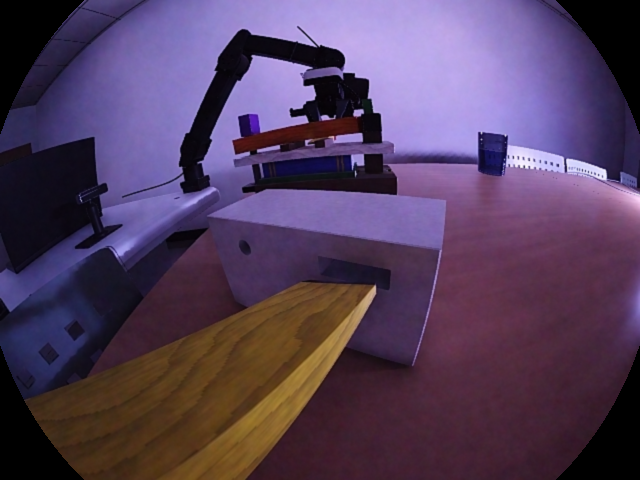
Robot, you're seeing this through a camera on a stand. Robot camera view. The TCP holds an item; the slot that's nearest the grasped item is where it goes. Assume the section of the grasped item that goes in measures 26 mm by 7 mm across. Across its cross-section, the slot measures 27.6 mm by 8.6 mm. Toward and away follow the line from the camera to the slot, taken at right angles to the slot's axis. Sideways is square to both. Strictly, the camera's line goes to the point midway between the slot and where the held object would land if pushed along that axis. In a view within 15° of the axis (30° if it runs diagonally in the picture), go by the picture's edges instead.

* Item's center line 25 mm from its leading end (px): (302, 316)
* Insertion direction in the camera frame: [0.50, -0.43, 0.75]
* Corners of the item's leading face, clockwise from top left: (310, 278), (377, 280), (377, 286), (310, 283)
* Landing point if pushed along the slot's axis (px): (350, 271)
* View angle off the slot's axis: 42 degrees
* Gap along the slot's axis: 6.9 mm
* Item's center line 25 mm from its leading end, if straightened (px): (299, 335)
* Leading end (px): (341, 282)
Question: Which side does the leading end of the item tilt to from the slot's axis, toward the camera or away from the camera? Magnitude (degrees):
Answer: 15 degrees away
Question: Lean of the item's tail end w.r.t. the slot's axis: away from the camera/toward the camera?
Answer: Toward
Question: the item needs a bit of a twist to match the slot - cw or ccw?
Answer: cw
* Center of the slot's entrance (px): (352, 272)
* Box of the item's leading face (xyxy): [310, 278, 377, 286]
